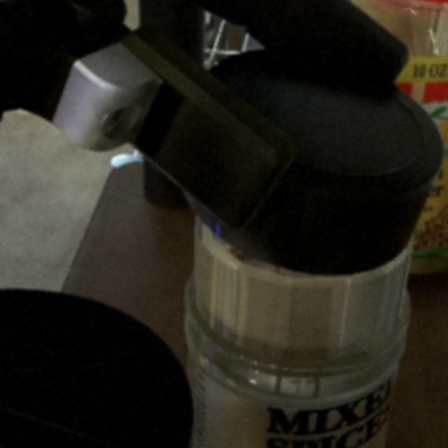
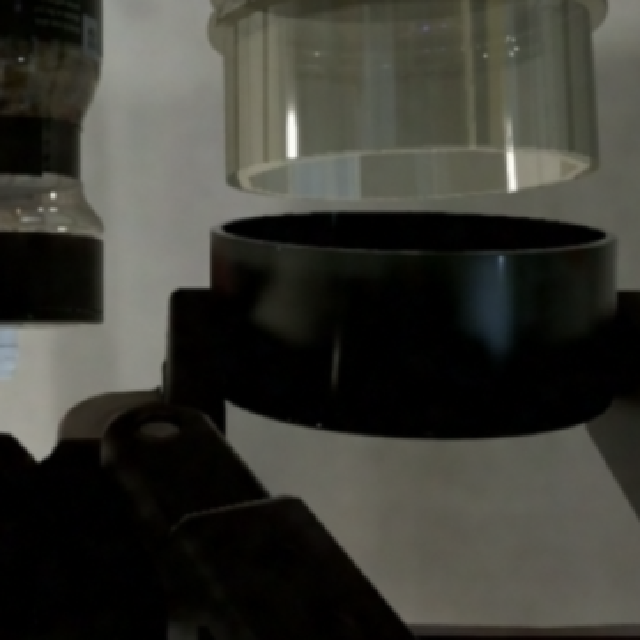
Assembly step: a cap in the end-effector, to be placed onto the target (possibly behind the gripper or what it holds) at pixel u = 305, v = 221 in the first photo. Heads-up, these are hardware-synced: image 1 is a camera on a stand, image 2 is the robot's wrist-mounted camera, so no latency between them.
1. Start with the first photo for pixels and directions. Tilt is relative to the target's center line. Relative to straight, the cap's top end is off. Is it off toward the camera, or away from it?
toward
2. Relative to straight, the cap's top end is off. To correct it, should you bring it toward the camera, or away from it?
away
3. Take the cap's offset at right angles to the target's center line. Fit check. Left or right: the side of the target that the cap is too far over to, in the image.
Left
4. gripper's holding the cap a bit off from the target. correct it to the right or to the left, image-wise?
to the right
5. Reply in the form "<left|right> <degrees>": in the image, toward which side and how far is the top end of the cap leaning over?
right 10
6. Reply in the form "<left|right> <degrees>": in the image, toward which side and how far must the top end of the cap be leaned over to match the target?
left 10
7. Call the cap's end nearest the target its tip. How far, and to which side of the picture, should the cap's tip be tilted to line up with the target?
10° to the right
